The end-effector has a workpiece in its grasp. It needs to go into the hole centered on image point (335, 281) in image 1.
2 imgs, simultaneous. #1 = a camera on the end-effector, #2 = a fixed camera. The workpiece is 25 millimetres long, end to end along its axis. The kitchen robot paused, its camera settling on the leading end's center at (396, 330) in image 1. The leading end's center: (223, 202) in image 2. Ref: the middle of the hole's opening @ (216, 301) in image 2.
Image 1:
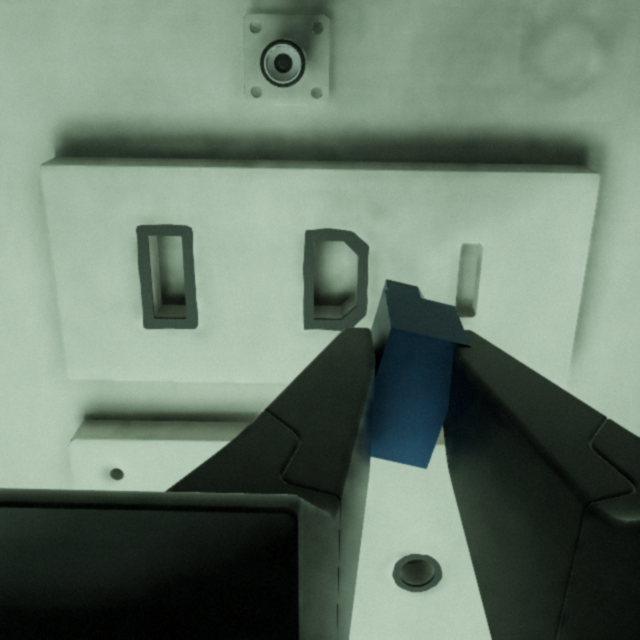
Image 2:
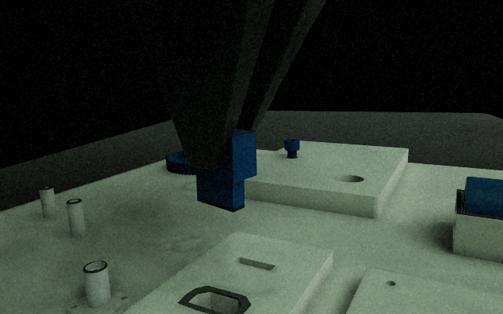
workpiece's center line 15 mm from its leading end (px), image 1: (403, 368)
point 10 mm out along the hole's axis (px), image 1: (336, 297)
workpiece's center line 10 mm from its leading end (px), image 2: (222, 175)
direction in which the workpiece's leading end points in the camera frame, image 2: [0.02, 0.97, 0.24]
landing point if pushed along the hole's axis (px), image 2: (226, 284)
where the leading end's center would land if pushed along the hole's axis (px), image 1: (383, 272)

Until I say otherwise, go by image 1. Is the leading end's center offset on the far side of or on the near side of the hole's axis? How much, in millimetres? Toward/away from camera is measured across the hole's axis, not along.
0.5 mm to the near side
